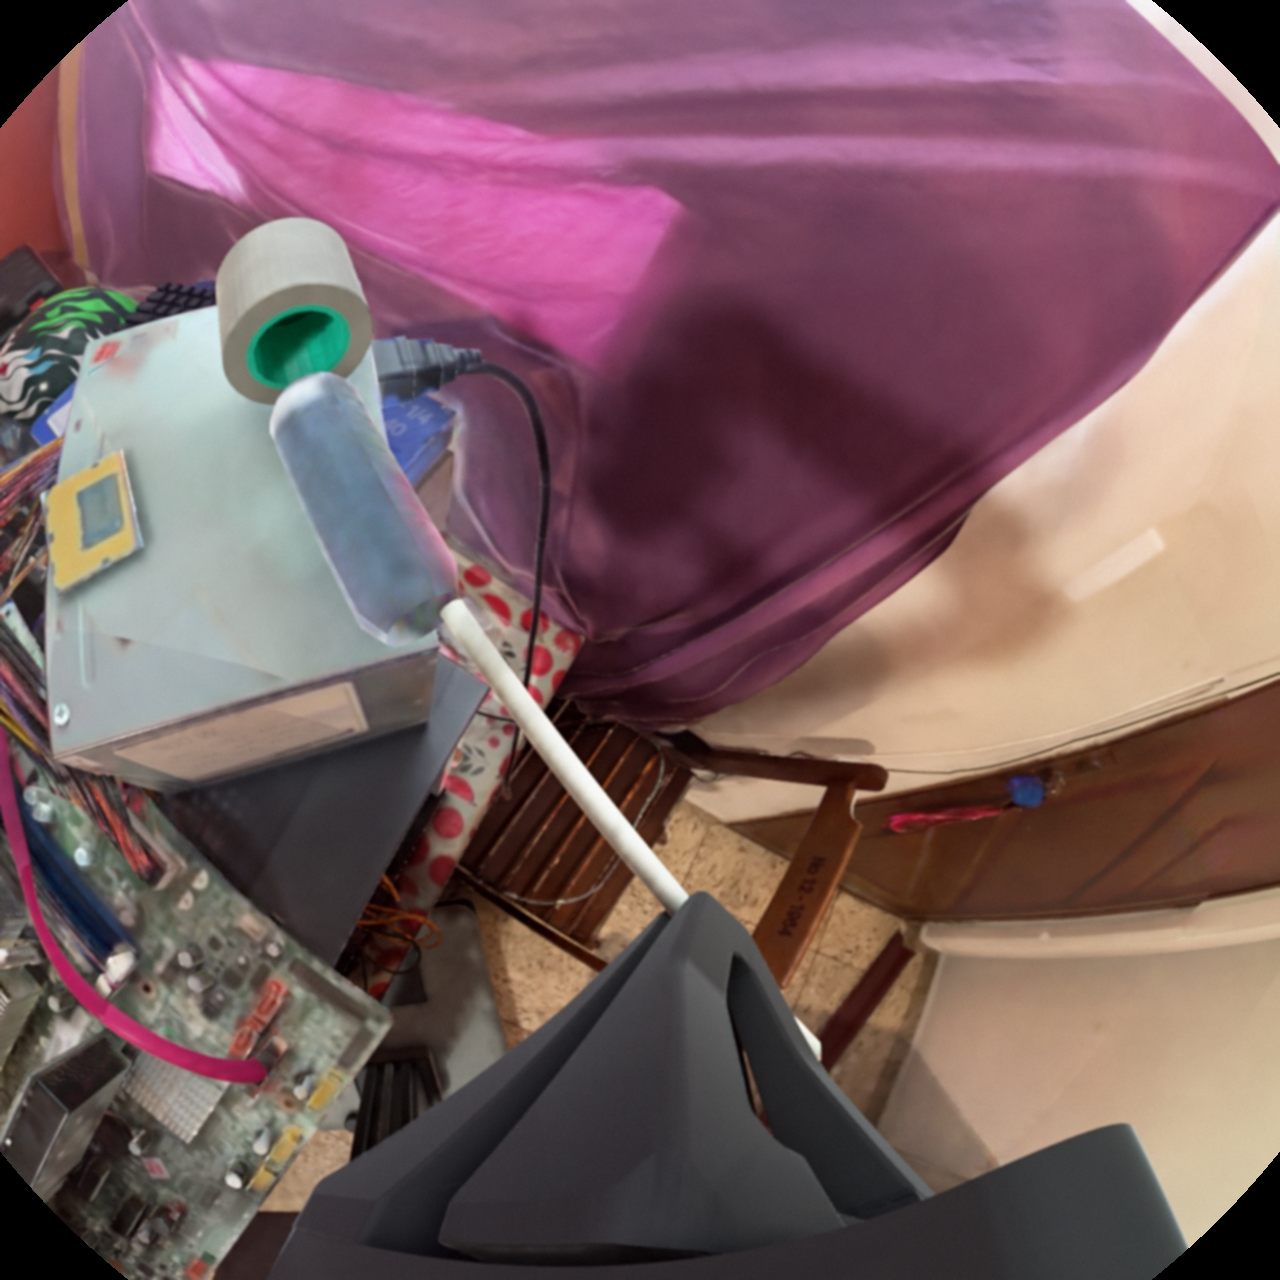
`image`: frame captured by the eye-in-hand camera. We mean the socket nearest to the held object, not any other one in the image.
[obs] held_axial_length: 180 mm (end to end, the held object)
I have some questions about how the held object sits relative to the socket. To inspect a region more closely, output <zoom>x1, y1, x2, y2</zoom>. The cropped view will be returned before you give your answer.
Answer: <zoom>100, 210, 640, 750</zoom>
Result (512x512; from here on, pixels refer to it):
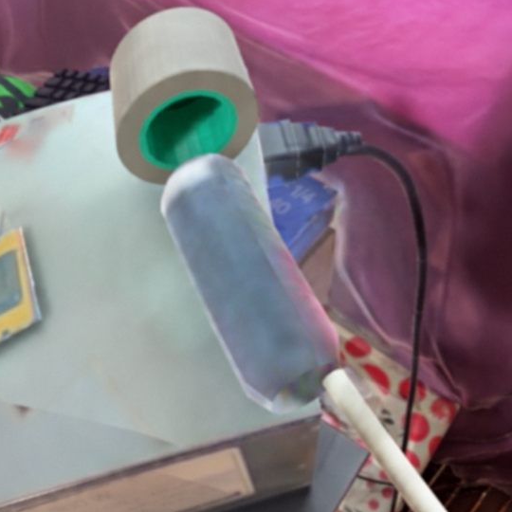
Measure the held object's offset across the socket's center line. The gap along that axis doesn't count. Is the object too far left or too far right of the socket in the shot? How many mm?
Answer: Left, 1 mm
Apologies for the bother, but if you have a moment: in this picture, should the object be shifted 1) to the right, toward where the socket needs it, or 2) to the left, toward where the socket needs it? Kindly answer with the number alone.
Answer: 1
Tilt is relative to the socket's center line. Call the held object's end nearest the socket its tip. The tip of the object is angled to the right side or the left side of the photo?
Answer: It is angled to the left side.
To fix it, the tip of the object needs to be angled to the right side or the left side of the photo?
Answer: It needs to be angled to the right side.
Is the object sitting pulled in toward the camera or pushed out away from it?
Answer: Pushed out away from the camera, 5 mm.
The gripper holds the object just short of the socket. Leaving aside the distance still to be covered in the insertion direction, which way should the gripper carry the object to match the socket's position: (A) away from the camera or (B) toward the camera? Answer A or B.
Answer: B
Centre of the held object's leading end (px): (197, 180)
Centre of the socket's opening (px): (188, 131)
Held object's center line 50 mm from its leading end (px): (280, 333)
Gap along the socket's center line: 0.014 m
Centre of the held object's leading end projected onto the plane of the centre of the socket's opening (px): (188, 145)
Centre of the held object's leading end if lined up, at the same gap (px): (197, 166)
